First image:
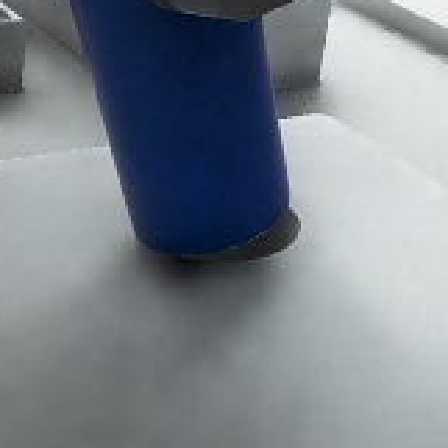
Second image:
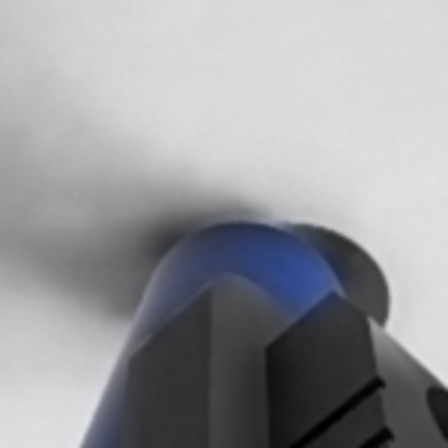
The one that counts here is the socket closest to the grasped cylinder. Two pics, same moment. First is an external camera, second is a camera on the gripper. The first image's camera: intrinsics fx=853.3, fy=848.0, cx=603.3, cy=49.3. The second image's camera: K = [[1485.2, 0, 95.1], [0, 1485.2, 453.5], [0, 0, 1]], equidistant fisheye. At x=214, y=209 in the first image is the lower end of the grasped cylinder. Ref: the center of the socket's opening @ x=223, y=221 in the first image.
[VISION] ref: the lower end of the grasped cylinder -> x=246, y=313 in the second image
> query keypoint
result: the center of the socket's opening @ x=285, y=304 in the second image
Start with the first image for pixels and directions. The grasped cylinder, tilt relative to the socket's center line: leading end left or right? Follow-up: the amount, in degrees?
15° right

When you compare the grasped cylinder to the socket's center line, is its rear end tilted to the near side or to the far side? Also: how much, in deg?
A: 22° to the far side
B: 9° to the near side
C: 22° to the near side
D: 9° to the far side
B

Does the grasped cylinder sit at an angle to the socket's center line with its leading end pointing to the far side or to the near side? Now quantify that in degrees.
9° to the far side

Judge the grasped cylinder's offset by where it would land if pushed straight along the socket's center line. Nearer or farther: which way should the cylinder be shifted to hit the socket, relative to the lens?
Farther

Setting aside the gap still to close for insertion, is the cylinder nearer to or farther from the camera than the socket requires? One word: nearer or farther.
nearer

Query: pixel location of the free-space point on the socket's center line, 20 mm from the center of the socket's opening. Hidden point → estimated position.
x=247, y=61

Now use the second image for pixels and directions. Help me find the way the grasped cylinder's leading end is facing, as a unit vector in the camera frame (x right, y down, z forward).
[0.21, -0.51, 0.84]

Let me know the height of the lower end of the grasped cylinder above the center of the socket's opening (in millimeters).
3

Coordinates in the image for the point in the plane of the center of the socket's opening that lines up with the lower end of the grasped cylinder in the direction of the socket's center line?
x=248, y=285

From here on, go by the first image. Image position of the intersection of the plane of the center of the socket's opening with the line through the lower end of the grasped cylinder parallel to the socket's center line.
x=210, y=236

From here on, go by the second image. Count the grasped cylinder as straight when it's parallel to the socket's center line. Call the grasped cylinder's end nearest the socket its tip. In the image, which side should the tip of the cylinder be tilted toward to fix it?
Left

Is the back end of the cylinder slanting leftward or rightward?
It slants leftward.

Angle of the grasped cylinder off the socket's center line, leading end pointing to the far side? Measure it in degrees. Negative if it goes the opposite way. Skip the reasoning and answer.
17
